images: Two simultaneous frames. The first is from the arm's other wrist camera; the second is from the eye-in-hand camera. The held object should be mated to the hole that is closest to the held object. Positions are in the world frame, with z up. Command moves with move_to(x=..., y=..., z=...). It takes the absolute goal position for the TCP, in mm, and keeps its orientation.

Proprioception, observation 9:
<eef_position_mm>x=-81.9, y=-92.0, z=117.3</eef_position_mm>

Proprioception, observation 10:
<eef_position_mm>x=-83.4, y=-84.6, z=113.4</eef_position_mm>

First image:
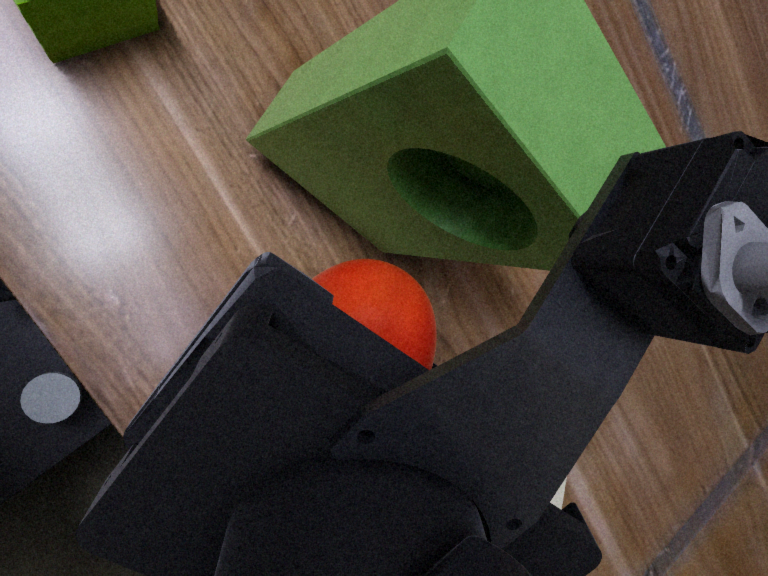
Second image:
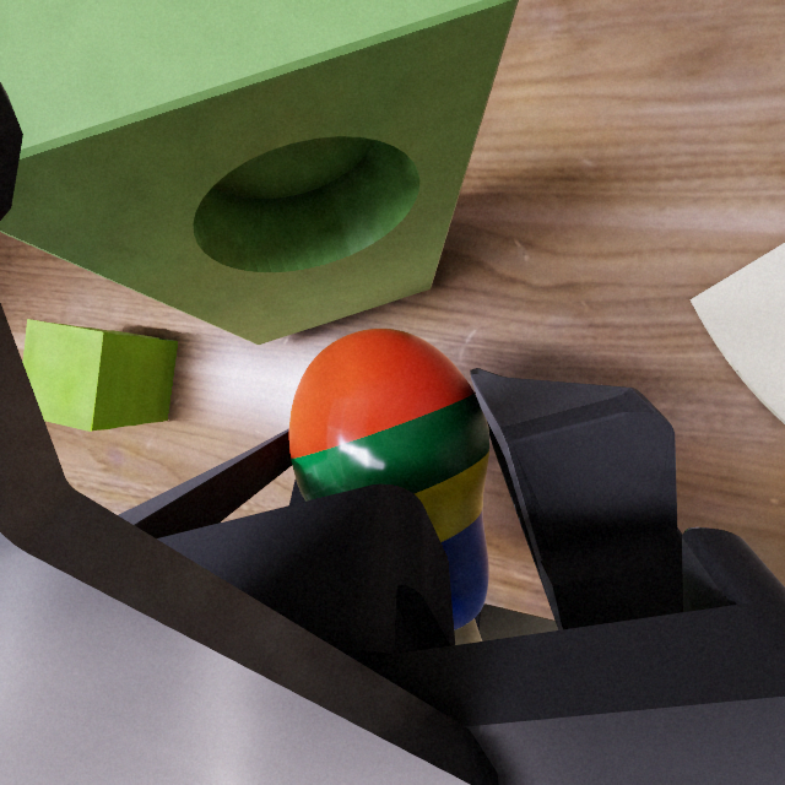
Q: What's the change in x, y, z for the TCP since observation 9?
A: x=-1.5, y=7.4, z=-3.9
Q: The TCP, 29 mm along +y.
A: move_to(x=-83.4, y=-55.6, z=113.4)
